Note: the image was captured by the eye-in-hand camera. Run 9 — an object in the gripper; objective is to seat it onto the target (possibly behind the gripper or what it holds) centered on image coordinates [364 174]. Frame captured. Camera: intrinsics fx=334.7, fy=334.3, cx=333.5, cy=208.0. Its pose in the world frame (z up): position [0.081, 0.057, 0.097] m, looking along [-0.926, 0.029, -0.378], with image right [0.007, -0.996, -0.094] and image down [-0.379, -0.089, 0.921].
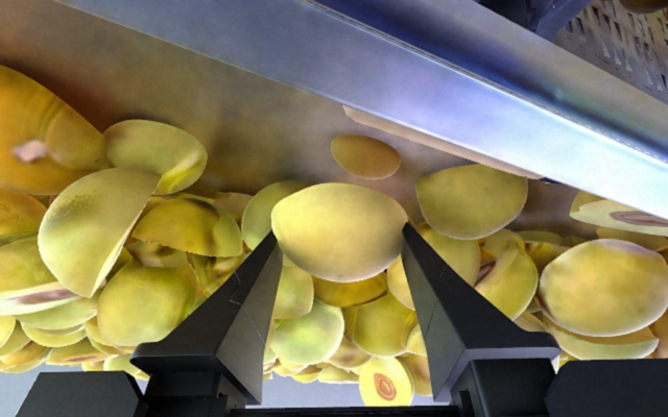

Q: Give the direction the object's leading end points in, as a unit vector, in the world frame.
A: [-0.22, 0.12, -0.97]
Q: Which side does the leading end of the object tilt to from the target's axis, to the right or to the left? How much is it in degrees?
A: left, 7°
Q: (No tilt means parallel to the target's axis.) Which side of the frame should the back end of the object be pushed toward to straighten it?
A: Left
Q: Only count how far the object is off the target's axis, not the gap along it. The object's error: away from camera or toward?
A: Away from the camera.
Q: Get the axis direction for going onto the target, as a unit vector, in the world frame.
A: [0.00, 0.00, -1.00]
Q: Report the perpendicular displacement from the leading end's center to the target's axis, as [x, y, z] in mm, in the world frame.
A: [3.7, -10.0, 0.0]
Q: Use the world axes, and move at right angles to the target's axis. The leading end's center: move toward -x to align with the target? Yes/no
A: no
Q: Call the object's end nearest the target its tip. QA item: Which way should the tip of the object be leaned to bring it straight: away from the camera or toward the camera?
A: The tip should be leaned 13° toward the camera.
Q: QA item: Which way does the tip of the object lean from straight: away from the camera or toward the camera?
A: The tip leans 13° away from the camera.
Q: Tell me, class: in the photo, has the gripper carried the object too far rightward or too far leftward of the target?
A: It has carried it too far leftward.
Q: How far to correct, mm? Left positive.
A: -10.1 mm
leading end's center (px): (340, 222)
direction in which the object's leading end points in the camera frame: [-0.04, -0.82, 0.57]
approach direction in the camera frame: [0.09, -0.92, 0.38]
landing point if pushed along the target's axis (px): (345, 175)
